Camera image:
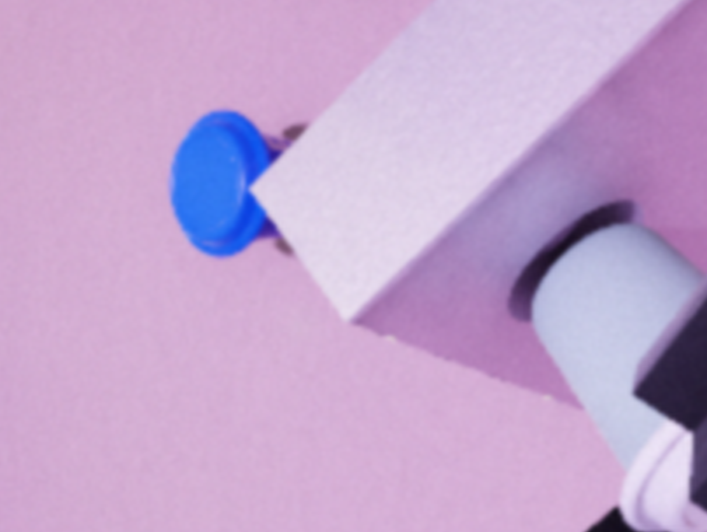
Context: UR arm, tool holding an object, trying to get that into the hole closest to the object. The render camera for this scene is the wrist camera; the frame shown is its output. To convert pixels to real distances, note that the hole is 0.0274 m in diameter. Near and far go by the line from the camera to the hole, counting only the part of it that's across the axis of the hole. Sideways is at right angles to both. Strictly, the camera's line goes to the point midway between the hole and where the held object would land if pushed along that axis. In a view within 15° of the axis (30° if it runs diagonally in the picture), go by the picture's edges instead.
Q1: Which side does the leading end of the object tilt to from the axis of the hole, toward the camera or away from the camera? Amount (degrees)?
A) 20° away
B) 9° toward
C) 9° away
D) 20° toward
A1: C
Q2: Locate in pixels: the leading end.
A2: (592, 278)
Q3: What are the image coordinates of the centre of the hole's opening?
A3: (576, 263)
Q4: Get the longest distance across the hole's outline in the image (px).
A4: 170
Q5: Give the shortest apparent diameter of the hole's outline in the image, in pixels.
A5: 65
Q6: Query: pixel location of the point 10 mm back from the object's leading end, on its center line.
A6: (628, 319)
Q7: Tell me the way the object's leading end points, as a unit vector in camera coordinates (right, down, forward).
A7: [-0.49, -0.67, 0.56]
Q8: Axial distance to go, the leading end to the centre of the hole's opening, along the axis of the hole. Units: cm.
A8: 0.38 cm
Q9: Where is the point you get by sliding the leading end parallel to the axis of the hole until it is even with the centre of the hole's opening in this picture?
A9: (577, 261)
